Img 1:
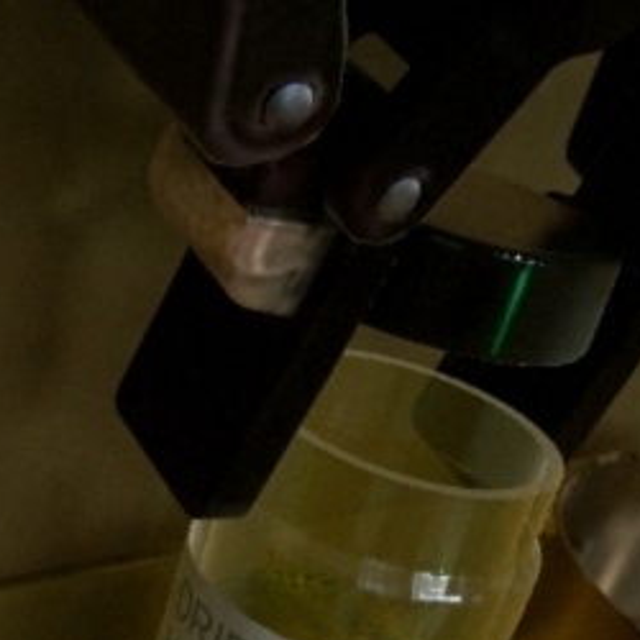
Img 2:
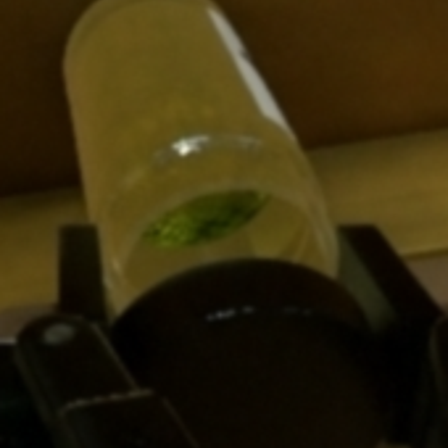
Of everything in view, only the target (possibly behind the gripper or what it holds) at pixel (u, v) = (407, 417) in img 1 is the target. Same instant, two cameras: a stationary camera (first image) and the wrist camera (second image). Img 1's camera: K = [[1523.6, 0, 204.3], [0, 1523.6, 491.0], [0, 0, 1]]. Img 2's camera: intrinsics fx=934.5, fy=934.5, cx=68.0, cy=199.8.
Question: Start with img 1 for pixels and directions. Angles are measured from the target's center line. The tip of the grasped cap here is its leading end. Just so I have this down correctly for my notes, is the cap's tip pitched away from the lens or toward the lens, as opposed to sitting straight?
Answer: Toward
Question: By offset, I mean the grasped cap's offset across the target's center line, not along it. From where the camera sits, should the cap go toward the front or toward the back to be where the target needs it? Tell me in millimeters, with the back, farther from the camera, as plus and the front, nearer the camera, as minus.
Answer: -5.8 mm
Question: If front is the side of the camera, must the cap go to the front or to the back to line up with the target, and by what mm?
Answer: To the front, 5.8 mm.
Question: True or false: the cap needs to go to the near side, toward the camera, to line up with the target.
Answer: True
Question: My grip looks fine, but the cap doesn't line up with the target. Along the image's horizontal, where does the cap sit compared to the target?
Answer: To the left of it.
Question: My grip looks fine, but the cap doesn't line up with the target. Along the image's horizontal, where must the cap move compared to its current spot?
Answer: To the right of it.
